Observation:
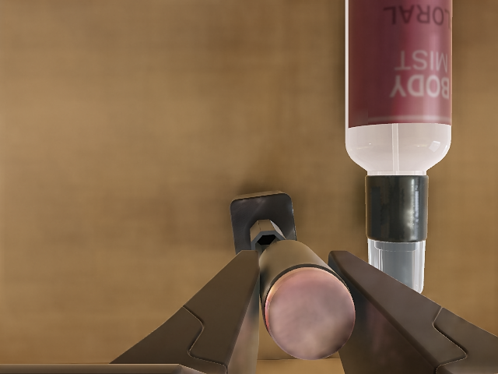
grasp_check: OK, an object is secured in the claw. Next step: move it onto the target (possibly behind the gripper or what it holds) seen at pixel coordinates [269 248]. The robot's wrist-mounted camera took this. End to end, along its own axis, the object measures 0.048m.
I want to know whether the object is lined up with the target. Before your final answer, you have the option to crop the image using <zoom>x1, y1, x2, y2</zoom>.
<zoom>210, 230, 340, 360</zoom>
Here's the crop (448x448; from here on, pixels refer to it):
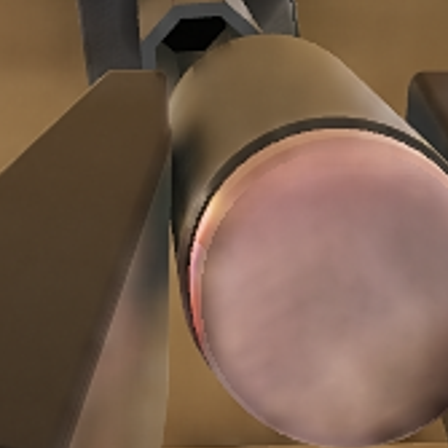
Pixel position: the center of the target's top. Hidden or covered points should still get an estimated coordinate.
[203, 64]
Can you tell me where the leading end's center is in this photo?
[269, 142]
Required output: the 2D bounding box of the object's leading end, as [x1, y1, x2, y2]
[160, 34, 377, 252]
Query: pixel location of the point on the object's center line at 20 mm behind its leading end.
[294, 191]
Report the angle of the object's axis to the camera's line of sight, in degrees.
10
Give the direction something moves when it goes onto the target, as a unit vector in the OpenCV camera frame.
[-0.01, -0.02, 1.00]
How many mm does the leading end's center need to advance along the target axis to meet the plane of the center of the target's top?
Can't tell exactly when looking along the axis: roughly 18 to 34 mm. A look from the side would settle it.
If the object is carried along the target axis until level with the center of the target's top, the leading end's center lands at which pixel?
[240, 79]
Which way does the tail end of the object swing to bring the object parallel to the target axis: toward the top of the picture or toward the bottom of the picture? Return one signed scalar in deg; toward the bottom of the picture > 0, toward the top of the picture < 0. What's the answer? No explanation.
3
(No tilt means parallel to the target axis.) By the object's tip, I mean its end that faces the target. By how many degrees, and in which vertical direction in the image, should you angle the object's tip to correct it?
3° up
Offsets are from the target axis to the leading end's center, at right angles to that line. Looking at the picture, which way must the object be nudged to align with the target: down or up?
Up
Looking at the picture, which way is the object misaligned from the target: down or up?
Down
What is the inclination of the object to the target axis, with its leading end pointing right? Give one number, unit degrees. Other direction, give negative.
1
